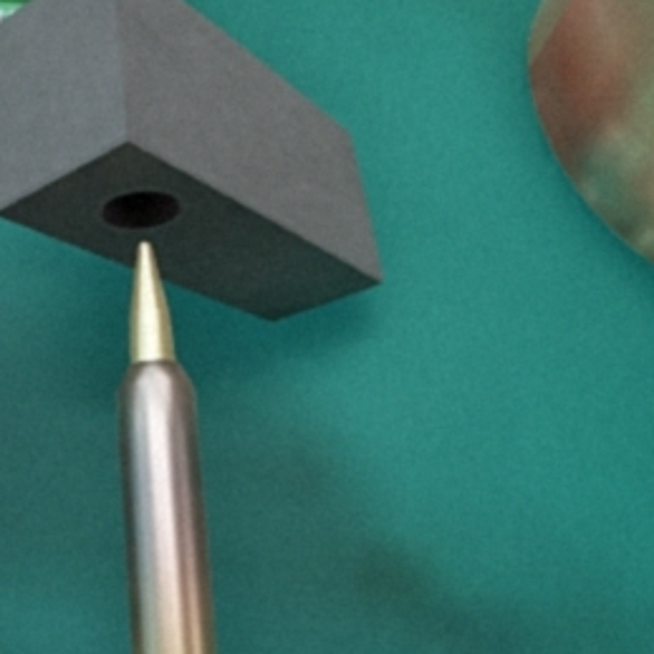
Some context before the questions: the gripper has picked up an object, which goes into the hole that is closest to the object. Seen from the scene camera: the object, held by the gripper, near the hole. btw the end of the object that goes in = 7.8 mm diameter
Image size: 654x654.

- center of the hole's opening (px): [140, 210]
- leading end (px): [144, 241]
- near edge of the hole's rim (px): [139, 191]
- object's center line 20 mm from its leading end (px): [157, 428]
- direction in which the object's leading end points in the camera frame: [-0.06, -0.89, 0.45]
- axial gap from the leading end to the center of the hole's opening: 0.6 cm
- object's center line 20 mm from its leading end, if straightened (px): [162, 428]
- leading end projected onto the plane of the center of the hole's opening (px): [139, 190]
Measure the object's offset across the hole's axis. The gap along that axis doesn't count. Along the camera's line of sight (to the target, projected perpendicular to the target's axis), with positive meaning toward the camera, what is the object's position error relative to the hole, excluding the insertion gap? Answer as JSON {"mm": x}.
{"mm": 5}
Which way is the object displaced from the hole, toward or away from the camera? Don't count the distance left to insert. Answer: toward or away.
toward
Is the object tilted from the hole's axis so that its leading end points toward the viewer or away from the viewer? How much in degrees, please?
away, 1°
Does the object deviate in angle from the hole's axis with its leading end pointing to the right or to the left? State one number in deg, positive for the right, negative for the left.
+1
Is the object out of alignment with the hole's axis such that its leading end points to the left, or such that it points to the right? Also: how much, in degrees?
right, 1°
